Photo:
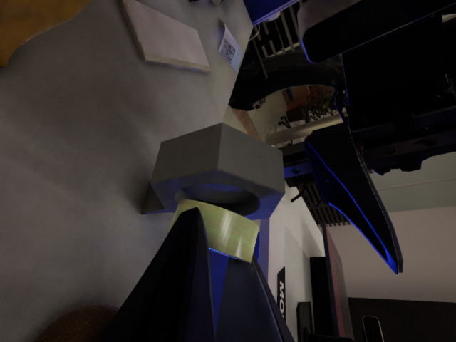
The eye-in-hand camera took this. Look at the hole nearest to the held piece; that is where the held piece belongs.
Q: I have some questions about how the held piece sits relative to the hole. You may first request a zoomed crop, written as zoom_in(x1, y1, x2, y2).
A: zoom_in(160, 120, 330, 290)
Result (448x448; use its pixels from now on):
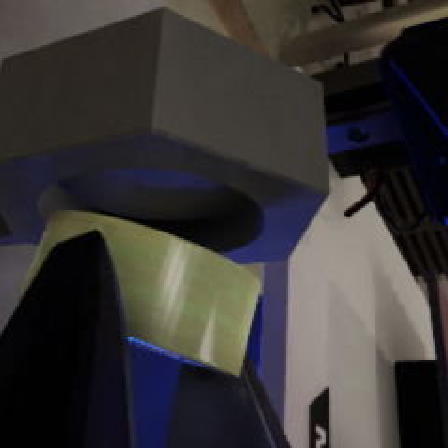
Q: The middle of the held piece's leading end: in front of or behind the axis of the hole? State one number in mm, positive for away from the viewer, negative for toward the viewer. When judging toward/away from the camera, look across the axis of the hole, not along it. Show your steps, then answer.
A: Leading end at (154, 252), hole at (151, 221)
Gap along the axis ≈ 9.3 mm
Pushed straight in, it lands at (158, 210)
Its miss has a component of 11.1 px toward the viewer
Scale that way ≈ 1.75 px/mm
Offset = 11.1 / 1.75 = 6.3 mm
So: -6.3
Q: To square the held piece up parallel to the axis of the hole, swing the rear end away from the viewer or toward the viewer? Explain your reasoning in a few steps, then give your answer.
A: If it were straight, the held piece would be seen about 71° from end-on
It's seen about 81° from end-on
Its rear end leans 81 - 71 = 10° away from the viewer, so its leading end points toward the viewer
So: toward
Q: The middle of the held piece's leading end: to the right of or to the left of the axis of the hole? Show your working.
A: Leading end at (154, 252), hole at (151, 221)
Gap along the axis ≈ 9.3 mm
Pushed straight in, it lands at (158, 210)
Its miss has a component of 5.6 px to the right
Scale that way ≈ 4.61 px/mm
Offset = 5.6 / 4.61 = 1.2 mm
So: right
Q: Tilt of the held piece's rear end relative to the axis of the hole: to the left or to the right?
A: left
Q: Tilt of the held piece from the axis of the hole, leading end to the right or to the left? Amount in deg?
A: right, 14 deg
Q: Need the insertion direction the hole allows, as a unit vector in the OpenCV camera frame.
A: [0.06, -0.86, 0.50]
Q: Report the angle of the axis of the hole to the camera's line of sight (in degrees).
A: 68 deg
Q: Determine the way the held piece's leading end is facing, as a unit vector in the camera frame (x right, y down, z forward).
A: [0.30, -0.88, 0.36]
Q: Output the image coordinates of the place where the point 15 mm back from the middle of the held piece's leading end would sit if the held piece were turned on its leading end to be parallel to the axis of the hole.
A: (148, 327)
